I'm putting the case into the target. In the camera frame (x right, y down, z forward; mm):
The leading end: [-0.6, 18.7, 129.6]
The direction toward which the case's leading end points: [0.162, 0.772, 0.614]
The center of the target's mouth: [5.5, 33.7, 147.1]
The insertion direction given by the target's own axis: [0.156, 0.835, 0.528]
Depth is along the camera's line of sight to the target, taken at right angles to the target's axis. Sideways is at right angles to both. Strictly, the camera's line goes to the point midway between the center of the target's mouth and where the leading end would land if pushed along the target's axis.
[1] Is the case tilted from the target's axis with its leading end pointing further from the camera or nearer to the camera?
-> further
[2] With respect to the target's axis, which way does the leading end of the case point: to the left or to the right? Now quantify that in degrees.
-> 1° right
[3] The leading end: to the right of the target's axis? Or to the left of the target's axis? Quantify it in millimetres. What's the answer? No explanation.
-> 3.4 mm left
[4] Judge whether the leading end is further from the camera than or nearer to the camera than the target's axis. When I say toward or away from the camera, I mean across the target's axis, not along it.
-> nearer
